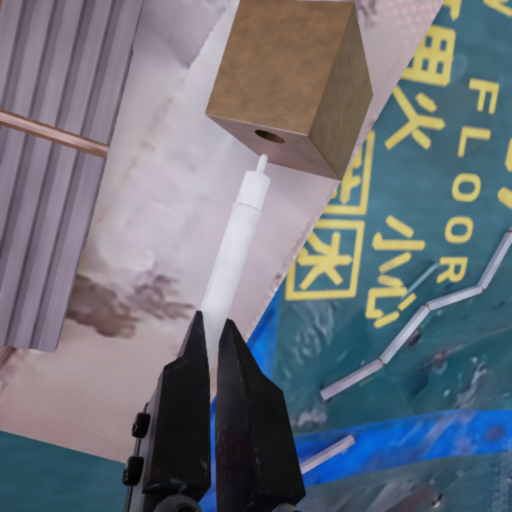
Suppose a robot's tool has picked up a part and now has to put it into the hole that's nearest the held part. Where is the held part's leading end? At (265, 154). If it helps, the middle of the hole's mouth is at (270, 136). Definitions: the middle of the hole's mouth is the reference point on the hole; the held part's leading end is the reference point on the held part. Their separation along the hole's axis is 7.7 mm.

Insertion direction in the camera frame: [0.32, -0.94, -0.10]
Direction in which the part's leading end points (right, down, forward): [0.31, -0.95, 0.05]
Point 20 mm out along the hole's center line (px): (253, 187)
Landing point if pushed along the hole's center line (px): (272, 134)

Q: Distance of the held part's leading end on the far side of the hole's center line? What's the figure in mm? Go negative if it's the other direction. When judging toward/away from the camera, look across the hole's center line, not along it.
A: -5

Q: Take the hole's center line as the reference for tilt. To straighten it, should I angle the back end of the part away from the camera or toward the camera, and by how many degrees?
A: Away from the camera, 9 degrees

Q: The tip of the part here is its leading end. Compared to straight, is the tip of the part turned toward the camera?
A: No
